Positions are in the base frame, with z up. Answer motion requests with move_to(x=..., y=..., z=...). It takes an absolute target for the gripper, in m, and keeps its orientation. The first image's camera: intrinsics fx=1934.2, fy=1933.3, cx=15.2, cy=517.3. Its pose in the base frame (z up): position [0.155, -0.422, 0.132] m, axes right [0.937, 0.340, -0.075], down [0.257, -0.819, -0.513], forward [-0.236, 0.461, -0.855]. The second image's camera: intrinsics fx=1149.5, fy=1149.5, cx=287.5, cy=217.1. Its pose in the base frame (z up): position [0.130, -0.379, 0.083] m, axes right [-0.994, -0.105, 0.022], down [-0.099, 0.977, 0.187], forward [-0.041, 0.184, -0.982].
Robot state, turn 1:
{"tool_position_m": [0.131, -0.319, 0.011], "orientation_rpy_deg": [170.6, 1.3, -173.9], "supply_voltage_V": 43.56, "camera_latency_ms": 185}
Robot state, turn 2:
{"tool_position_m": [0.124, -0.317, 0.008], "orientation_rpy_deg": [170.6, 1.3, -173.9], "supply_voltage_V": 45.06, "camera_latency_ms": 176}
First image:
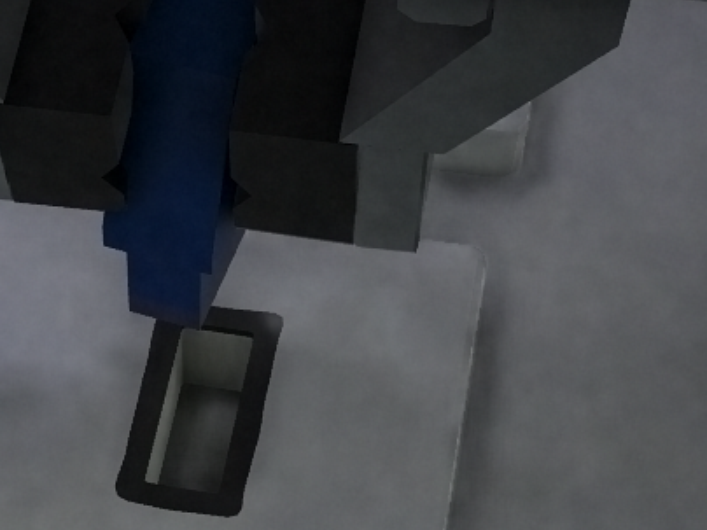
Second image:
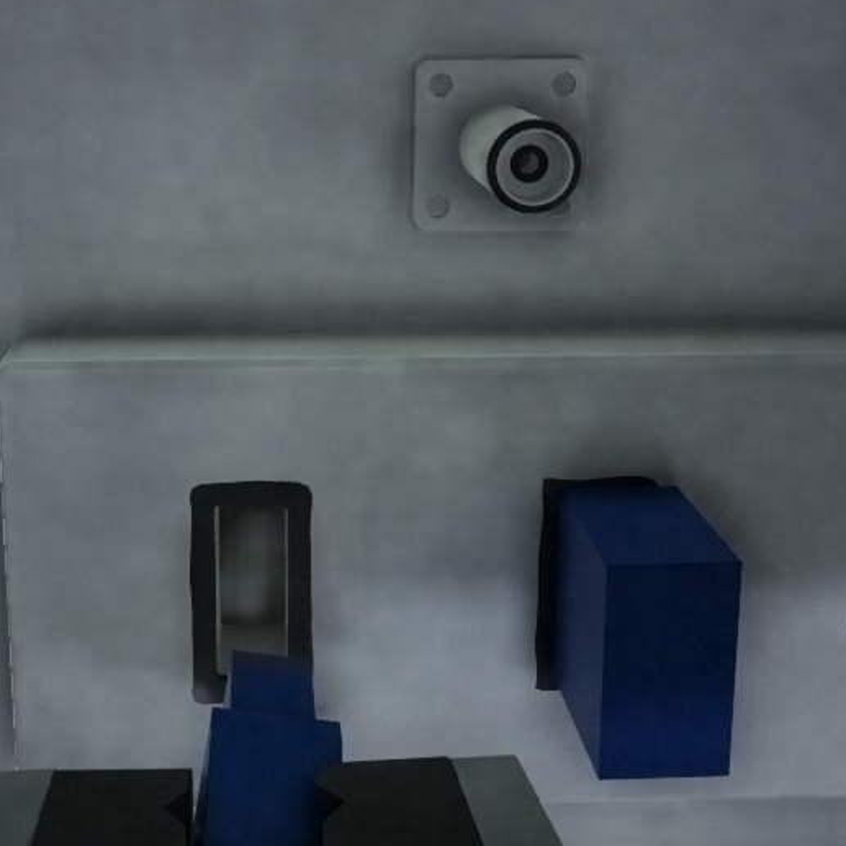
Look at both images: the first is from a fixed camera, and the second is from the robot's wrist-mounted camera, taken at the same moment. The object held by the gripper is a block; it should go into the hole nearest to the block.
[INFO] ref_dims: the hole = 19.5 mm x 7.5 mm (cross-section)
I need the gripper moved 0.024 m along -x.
move_to(x=0.100, y=-0.317, z=0.008)

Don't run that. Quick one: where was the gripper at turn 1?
[0.131, -0.319, 0.011]
